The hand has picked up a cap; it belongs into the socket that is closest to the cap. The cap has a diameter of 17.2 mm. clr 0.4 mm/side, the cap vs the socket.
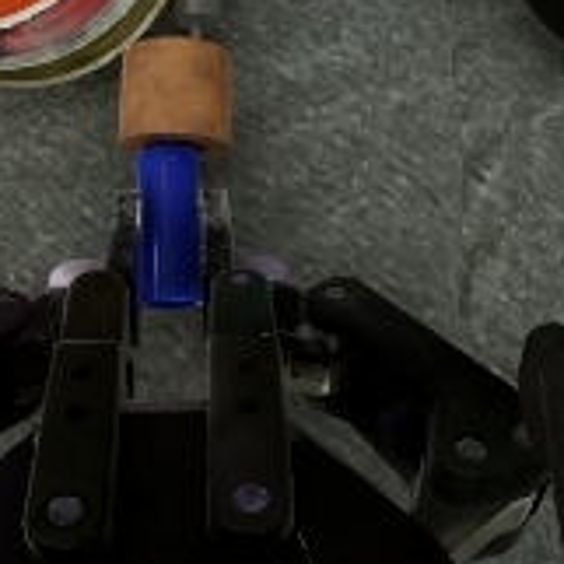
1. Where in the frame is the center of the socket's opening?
[174, 148]
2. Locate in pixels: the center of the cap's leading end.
[167, 155]
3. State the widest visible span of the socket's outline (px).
68
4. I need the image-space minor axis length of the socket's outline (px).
18
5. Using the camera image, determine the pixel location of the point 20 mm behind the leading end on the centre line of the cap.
[169, 227]
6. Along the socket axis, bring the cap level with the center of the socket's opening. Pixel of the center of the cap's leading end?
[167, 149]
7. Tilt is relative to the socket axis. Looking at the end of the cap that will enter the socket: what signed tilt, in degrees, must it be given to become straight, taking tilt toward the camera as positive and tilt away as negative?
5°
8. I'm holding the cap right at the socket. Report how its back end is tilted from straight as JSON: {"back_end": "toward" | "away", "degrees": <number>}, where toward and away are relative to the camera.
{"back_end": "toward", "degrees": 5}
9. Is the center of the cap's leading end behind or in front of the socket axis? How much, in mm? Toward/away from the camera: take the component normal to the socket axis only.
Unclear from this view: somewhere between 9.0 mm in front and 6.0 mm behind. A closer look or another angle would help.
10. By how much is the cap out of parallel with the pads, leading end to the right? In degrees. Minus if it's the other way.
-1
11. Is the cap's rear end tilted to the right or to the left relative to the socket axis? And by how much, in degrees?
4° right
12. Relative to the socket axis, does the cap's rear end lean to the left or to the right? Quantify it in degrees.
4° right
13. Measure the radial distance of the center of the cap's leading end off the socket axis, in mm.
2.8
